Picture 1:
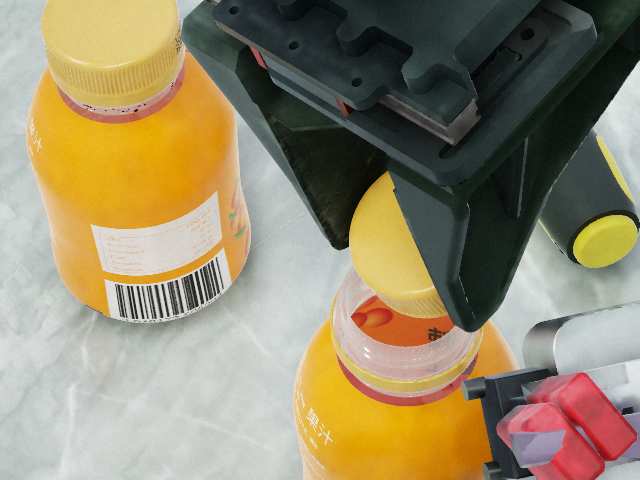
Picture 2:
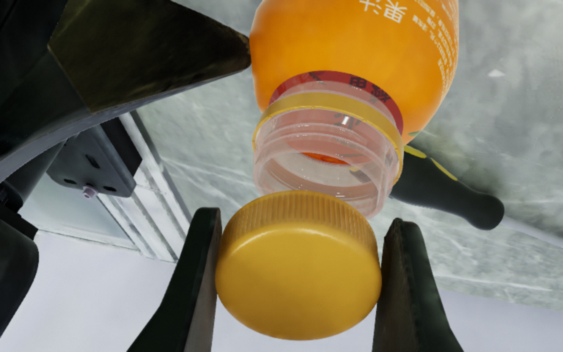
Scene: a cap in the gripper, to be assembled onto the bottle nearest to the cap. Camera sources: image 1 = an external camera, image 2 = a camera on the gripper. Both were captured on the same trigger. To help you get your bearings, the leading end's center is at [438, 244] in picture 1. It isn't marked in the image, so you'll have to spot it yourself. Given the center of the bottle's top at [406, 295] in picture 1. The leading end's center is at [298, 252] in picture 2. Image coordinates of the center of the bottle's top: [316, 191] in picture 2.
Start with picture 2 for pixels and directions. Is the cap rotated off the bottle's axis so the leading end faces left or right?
left
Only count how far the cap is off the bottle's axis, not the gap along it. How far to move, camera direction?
10.8 mm toward the camera.
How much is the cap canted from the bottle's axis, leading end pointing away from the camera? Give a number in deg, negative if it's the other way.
23
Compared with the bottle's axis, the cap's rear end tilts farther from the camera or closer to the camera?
closer
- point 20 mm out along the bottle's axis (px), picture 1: [405, 250]
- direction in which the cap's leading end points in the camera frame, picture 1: [0.43, 0.40, 0.81]
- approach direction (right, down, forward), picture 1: [0.05, 0.58, 0.81]
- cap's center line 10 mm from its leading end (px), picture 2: [297, 281]
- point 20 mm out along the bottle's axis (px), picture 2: [299, 263]
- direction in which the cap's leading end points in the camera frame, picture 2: [0.04, -0.56, 0.83]
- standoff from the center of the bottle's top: 12.8 mm
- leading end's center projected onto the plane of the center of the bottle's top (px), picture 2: [308, 211]
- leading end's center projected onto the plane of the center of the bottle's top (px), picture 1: [438, 273]
